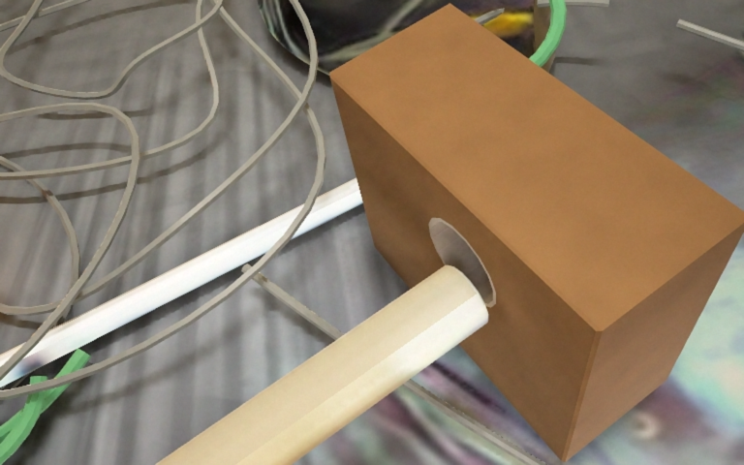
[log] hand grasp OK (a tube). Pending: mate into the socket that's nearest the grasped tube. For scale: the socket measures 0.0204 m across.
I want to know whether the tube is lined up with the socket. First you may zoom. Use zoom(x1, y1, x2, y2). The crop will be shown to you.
zoom(190, 125, 530, 465)
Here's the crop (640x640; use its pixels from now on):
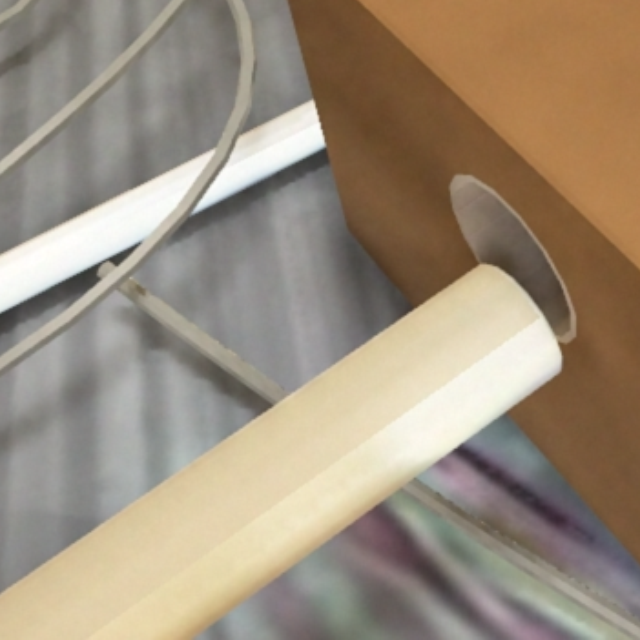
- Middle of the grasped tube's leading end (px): (522, 316)
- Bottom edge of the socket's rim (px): (565, 335)
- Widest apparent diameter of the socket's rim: 185 px
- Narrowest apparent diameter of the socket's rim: 56 px
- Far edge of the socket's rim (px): (490, 275)
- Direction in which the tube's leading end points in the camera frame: [0.82, -0.53, 0.23]
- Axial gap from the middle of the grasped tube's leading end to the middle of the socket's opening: 2.3 mm
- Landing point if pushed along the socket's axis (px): (539, 304)
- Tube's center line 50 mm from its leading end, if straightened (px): (142, 583)
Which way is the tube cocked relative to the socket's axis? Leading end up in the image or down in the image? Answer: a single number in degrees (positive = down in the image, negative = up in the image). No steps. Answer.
0
